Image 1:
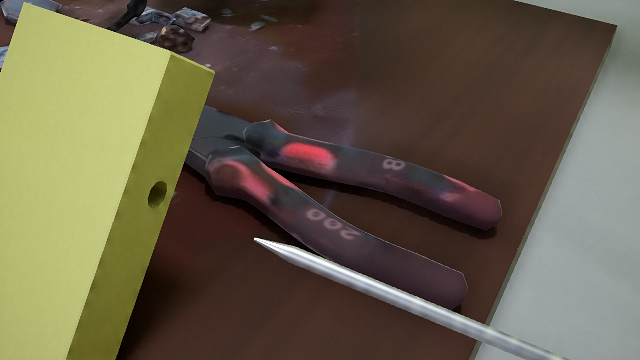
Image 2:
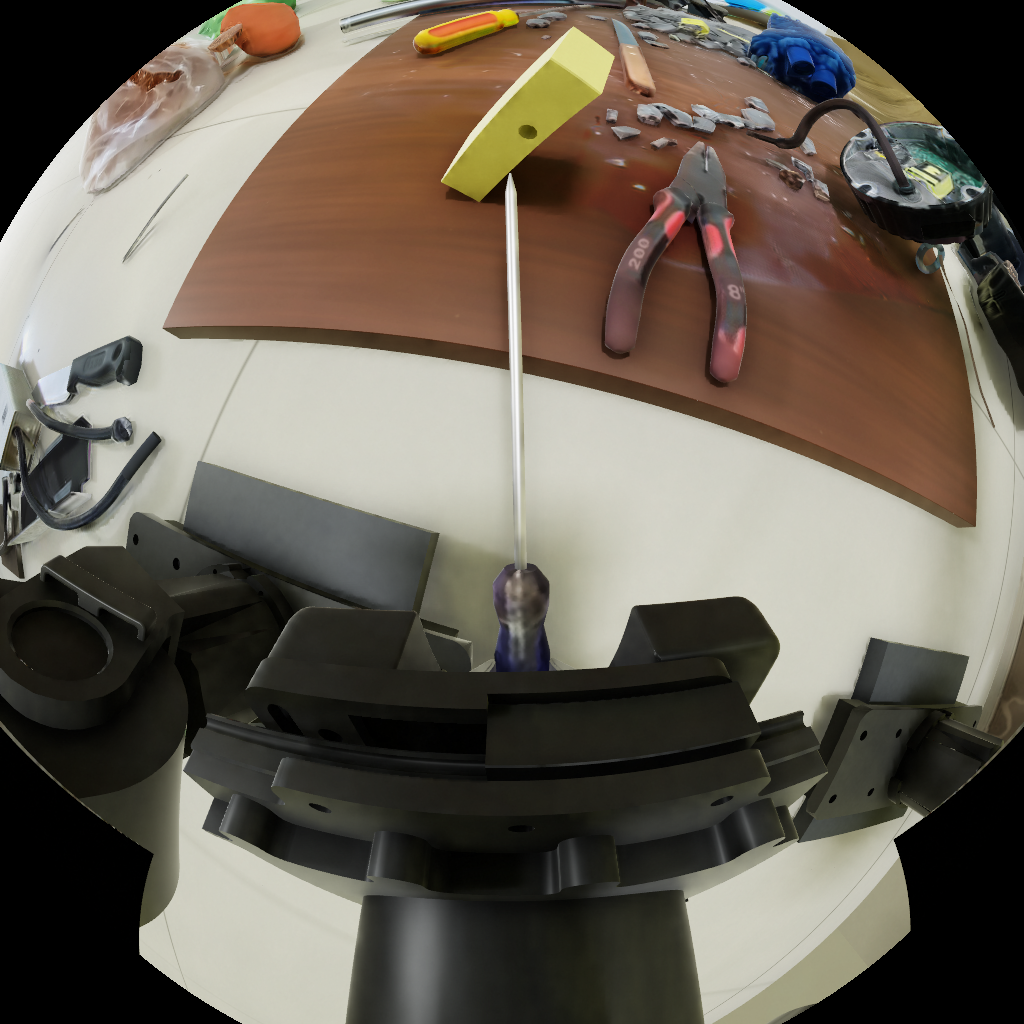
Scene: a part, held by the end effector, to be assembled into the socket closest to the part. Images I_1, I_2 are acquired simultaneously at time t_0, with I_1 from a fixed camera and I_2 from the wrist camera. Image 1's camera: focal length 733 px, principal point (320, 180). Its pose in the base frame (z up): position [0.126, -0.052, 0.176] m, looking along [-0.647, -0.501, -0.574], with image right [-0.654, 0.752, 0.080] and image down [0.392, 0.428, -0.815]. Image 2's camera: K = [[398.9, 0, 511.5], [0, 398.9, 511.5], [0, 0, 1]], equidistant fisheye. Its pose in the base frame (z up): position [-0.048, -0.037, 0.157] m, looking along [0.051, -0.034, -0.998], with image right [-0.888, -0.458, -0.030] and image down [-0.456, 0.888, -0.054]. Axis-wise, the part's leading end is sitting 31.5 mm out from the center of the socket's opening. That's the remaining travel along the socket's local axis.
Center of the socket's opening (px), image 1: (157, 194)
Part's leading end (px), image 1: (254, 238)
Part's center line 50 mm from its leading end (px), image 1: (428, 310)
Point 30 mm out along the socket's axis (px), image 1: (248, 232)
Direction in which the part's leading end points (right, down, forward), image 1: [-0.92, -0.38, -0.01]
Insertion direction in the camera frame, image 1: [-0.88, -0.33, 0.35]
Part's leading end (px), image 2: (510, 173)
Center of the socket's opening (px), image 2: (527, 132)
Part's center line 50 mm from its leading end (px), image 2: (513, 281)
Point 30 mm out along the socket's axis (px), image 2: (509, 168)
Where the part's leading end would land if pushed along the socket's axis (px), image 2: (529, 135)
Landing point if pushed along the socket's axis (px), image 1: (158, 198)

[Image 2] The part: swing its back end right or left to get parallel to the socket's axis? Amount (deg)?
Left, 19°

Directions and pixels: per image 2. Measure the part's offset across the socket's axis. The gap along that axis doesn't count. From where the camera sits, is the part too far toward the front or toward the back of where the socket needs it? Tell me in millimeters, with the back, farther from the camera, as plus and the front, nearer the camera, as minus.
+1 mm

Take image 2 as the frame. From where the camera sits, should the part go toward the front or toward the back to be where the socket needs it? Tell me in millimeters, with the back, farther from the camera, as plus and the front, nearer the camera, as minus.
-1 mm

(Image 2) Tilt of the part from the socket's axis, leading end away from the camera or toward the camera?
Toward

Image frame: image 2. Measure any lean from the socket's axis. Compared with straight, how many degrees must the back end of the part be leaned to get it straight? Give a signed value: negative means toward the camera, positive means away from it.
-8°

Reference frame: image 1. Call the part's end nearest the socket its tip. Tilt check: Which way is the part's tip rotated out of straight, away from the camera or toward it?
The tip is rotated 21° toward the camera.

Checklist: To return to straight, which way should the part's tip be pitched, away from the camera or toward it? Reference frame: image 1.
The tip should be pitched 21° away from the camera.
